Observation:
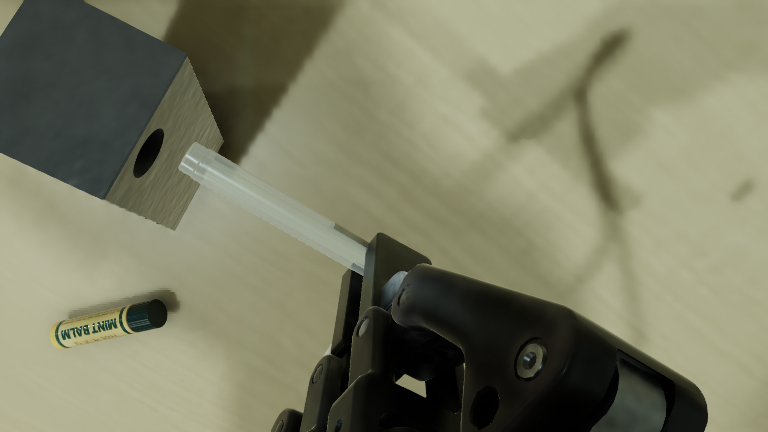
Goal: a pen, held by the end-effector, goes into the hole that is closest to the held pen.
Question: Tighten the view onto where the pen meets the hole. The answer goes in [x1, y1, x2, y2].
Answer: [60, 10, 290, 240]
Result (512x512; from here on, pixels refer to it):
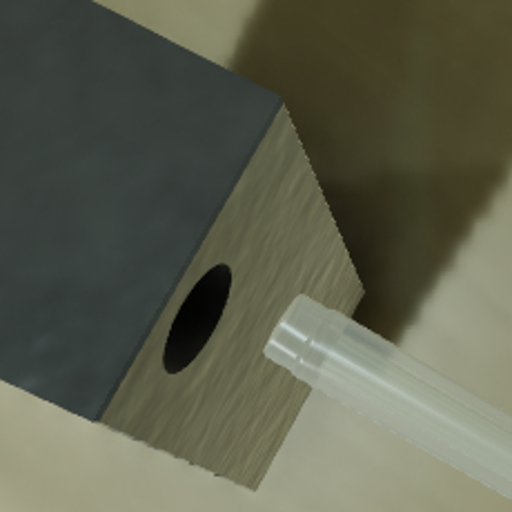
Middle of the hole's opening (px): [198, 319]
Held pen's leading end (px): [281, 323]
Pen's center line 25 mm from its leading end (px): [450, 421]
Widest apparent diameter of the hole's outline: 123 px
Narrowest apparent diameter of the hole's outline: 40 px
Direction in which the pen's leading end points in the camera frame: [-0.82, -0.50, -0.26]
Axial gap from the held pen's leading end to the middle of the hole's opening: 10.4 mm
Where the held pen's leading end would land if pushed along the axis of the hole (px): [207, 287]
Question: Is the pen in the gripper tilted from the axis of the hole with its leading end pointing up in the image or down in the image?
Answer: Up
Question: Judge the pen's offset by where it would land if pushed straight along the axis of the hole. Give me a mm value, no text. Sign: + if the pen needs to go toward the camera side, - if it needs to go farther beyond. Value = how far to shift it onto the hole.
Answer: -2.6
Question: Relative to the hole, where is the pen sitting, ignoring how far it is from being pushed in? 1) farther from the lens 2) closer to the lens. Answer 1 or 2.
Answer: 2
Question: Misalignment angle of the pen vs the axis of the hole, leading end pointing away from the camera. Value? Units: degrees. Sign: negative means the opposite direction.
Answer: -9
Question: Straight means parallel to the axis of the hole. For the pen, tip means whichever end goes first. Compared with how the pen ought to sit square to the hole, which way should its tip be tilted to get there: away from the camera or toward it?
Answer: Away from the camera
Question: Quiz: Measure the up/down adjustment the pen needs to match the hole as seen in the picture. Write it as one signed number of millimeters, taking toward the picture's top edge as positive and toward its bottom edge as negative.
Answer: -4.2 mm
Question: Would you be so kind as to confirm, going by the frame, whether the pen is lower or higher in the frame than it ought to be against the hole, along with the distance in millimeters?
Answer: Higher, 4.2 mm
